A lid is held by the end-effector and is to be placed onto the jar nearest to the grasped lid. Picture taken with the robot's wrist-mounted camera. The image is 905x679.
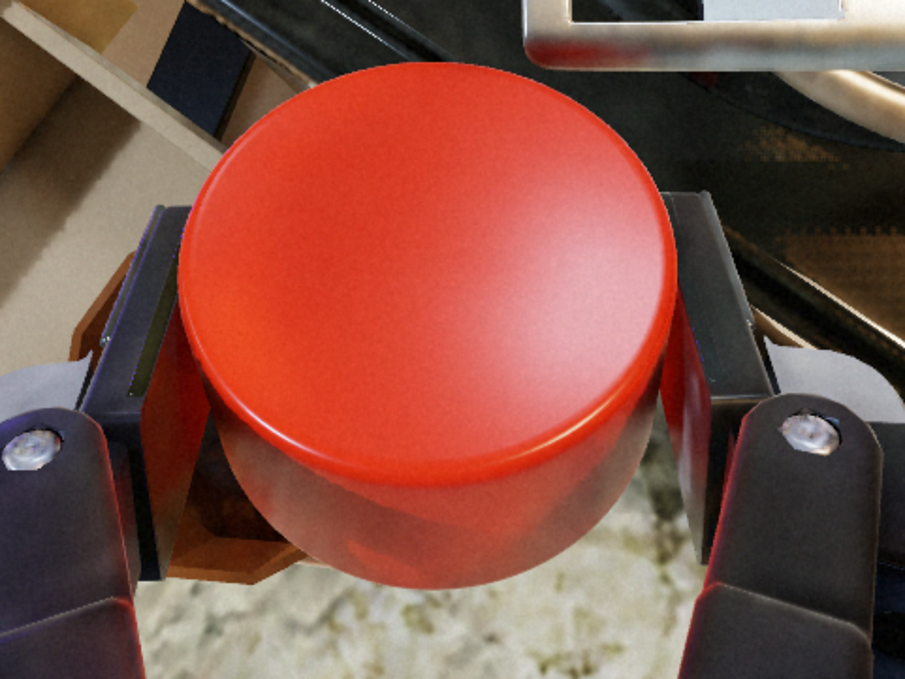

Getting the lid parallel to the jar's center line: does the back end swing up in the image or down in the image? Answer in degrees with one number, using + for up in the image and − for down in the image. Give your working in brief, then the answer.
Leading end at [435, 365]
20 mm back along its center line: [430, 280]
If it were straight, that would be at [417, 368]
The difference has a component of 88.1 px up in the image
At about 9.3 px/mm, that's 88.1 / 9.3 = 9.5 mm
Its back end leans asin(9.5 / 20) = 28° that way, so its leading end points down in the image
So: -28

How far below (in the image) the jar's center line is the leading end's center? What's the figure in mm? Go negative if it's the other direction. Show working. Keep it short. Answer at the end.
Leading end at [435, 365], jar at [230, 390]
Gap along the axis ≈ 14.9 mm
Pushed straight on, it lands at [446, 364]
Its miss has a component of 26.8 px up in the image
Scale that way ≈ 7.64 px/mm
Offset = 26.8 / 7.64 = 3.5 mm
So: -3.5

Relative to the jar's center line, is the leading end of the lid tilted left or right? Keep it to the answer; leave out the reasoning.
left

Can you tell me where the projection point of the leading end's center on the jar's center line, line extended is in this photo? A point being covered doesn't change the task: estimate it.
[198, 394]
